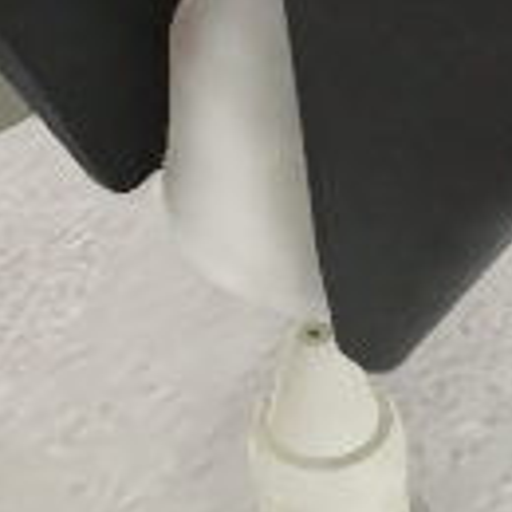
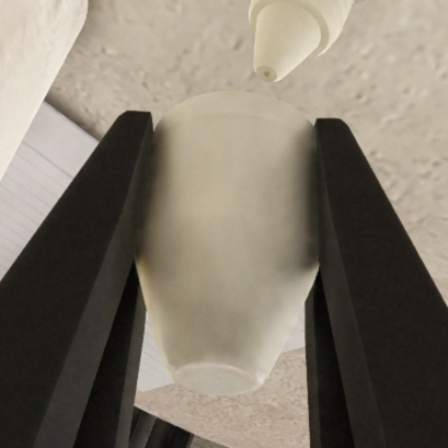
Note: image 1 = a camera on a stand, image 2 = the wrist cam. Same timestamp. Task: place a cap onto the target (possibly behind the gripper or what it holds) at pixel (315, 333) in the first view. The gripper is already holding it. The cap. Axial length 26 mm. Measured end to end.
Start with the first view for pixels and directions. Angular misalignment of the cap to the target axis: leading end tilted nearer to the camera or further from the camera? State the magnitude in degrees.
further, 10.8 degrees

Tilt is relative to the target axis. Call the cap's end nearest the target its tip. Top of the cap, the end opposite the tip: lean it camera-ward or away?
Away

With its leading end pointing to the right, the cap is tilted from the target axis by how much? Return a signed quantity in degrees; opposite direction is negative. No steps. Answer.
-10.1

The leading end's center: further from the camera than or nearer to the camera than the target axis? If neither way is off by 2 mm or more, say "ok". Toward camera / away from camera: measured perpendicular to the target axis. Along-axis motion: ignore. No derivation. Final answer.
ok

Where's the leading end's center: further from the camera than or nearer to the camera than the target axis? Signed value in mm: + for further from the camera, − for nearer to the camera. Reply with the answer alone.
-0.3
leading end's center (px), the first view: (306,205)
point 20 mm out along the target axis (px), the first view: (294,110)
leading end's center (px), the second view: (237,146)
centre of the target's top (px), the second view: (266,73)
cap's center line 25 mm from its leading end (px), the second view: (216,370)
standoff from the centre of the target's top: 12.5 mm
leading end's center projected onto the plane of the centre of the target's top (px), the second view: (269,75)
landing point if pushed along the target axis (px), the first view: (317,336)

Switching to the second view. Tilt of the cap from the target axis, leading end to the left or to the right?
left

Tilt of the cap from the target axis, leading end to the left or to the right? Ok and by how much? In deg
left, 14.6 degrees
